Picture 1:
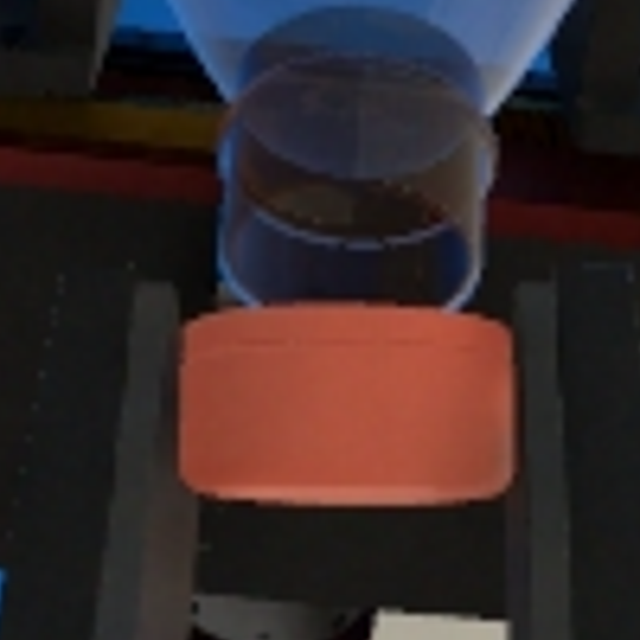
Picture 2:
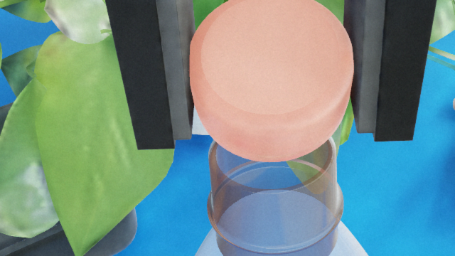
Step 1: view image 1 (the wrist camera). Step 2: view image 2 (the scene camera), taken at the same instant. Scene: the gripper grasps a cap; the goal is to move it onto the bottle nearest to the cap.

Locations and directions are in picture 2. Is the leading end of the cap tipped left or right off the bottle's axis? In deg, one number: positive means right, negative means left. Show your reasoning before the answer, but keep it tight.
Leading end at (270,93)
10 mm back along its center line: (270,67)
If it were straight, that would be at (268,49)
The difference has a component of 0.6 px right
At about 5.44 px/mm, that's 0.6 / 5.44 = 0.1 mm
Its tail end leans asin(0.1 / 10) = 1° that way, so its leading end points left
Answer: -1
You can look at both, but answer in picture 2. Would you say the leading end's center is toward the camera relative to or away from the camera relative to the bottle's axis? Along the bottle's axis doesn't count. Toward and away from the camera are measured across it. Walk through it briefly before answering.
Picture 2: leading end at (270,93), bottle at (271,151)
Picture 1: leading end at (348,329), bottle at (350,263)
Let g be the gap along the axis, d the offset away from picture 2's camera, and s the offset to the right in picture 2
s ≈ 0.4 mm
In picture 2 it looks 11.1 mm out along the axis: 0.77 g + 0.64 d = 11.1
In picture 1 it looks 6.0 mm out along the axis: 0.79 g - 0.61 d - 0.04 s = 6.0
Solving: g = 10.9 mm, d = 4.2 mm
Answer: Away
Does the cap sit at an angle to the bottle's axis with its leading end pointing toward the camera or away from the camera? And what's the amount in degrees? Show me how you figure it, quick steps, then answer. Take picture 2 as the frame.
If it were straight, the cap would be seen about 55° from end-on
It's seen about 29° from end-on
Its tail end leans 55 - 29 = 26° toward the camera, so its leading end points away from the camera
Answer: Away, 26°
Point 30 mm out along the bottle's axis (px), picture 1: (334,540)
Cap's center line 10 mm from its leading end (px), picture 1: (346,440)
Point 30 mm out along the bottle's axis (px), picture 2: (264,18)
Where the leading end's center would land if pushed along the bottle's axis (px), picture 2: (273,137)
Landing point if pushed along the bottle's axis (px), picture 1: (352,235)
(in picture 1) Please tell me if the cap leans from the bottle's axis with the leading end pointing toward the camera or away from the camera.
Toward
